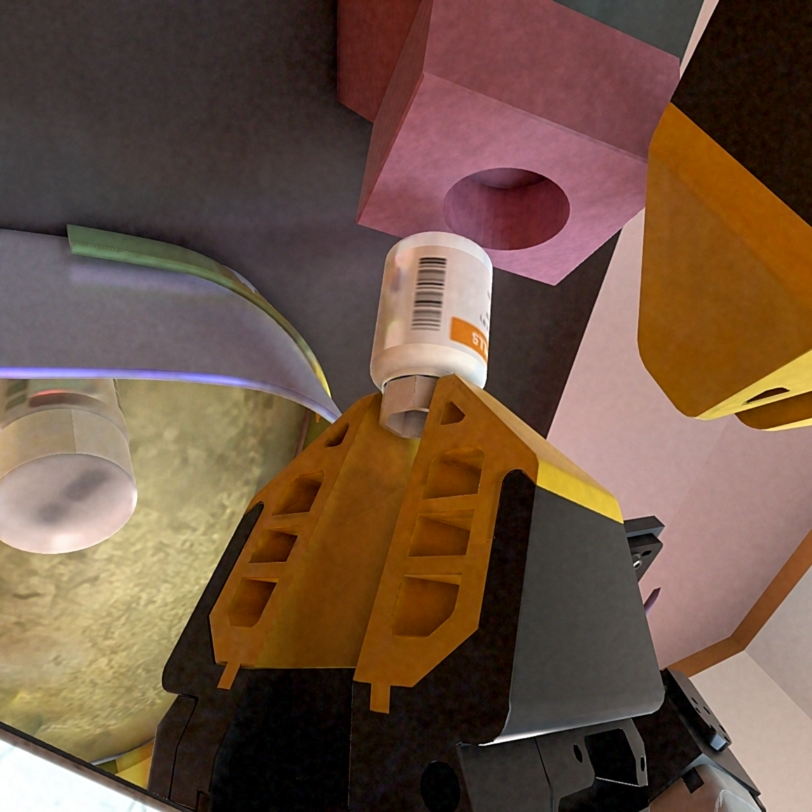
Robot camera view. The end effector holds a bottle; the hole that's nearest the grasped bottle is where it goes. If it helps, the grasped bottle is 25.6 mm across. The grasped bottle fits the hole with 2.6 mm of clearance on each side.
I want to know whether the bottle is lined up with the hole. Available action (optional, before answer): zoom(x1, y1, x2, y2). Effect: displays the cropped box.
zoom(210, 140, 640, 570)
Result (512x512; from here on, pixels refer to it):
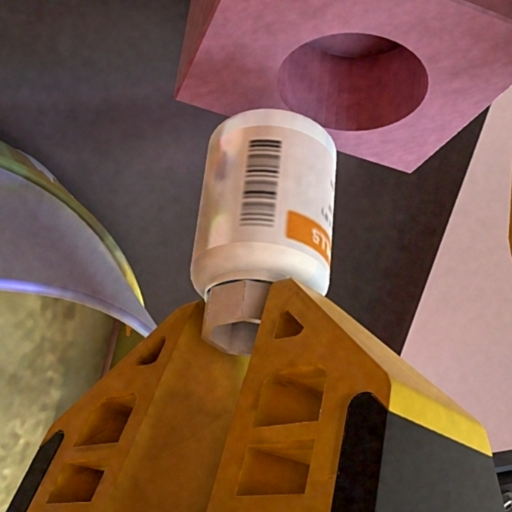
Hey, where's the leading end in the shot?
(272, 148)
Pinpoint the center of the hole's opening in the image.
(350, 86)
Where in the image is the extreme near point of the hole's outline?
(360, 32)
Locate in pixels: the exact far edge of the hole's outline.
(343, 130)
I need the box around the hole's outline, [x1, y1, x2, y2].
[276, 33, 428, 131]
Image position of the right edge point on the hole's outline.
(427, 92)
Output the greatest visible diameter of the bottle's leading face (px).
127
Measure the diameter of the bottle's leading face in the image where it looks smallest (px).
79
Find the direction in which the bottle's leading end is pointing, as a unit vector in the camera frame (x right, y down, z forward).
[0.11, -0.91, 0.41]
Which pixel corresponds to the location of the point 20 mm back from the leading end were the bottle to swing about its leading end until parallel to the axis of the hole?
(261, 236)
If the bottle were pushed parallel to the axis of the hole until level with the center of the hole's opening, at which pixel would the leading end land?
(280, 85)
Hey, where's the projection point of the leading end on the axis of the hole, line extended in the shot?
(345, 150)
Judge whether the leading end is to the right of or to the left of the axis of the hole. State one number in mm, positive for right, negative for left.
-14.5
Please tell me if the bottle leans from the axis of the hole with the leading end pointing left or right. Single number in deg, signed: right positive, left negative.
-1.2
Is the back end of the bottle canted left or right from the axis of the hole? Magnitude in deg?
1.2° right
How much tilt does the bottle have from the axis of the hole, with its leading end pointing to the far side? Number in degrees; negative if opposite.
+3.8
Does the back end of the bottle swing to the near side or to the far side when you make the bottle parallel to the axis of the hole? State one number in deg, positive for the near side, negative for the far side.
-3.8
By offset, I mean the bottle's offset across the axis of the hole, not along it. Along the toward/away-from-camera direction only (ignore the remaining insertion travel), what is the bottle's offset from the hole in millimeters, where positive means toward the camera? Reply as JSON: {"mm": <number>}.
{"mm": -1.5}
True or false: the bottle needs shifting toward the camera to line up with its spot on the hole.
True
